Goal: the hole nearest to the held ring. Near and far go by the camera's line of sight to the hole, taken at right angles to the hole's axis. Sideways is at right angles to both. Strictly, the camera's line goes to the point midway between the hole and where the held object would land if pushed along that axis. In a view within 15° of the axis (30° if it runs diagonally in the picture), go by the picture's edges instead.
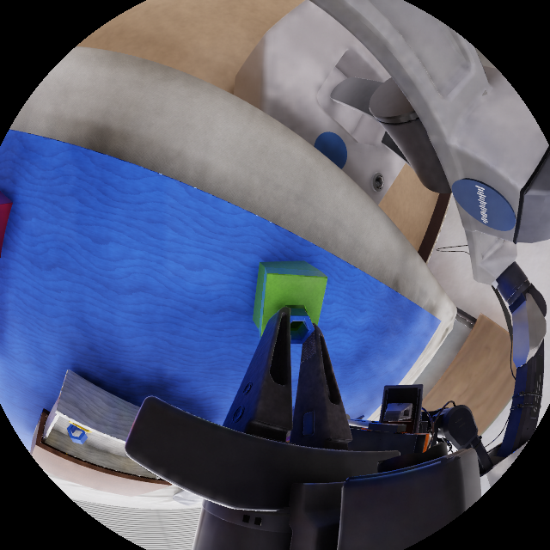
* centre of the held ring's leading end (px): [293, 321]
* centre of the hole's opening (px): [293, 319]
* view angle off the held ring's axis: 30°
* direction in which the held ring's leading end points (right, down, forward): [-0.15, -0.24, 0.96]
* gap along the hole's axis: 2 mm
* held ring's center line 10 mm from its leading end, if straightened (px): [296, 330]
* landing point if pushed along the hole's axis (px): [292, 320]
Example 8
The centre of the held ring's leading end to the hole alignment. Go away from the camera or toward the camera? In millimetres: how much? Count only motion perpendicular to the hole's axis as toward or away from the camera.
0 mm
